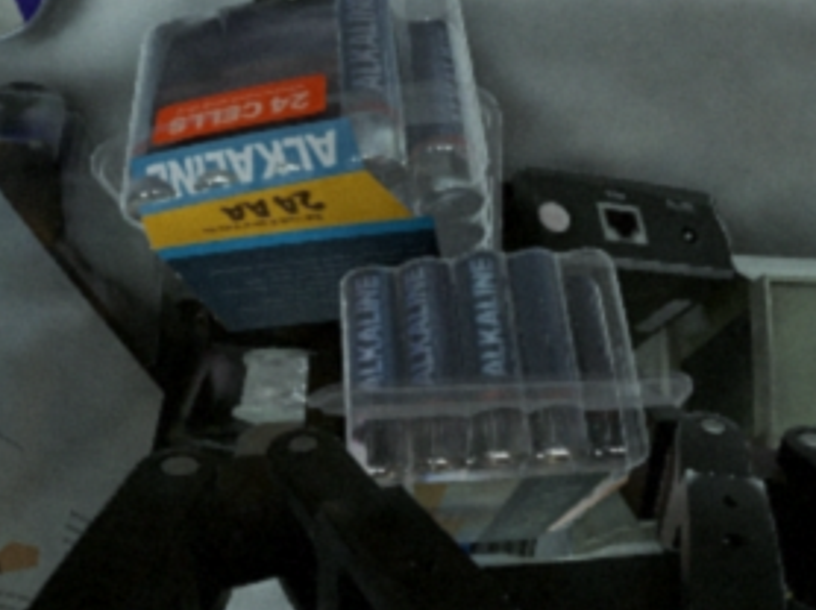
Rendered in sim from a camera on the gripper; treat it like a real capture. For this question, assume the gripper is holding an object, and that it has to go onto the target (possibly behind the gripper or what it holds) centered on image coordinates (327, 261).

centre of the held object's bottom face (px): (464,324)
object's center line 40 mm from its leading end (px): (481,495)
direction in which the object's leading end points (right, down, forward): [-0.04, -0.93, 0.37]
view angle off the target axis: 63°
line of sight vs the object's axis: 63°
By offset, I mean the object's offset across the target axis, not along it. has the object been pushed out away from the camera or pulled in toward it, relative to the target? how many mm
pushed out away from the camera, 9 mm
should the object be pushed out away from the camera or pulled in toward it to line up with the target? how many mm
pulled in toward the camera, 9 mm
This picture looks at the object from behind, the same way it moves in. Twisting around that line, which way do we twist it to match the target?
Counterclockwise.
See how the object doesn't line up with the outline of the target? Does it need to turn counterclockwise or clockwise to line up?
counterclockwise
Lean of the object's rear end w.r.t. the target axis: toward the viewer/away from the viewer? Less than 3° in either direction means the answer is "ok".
toward
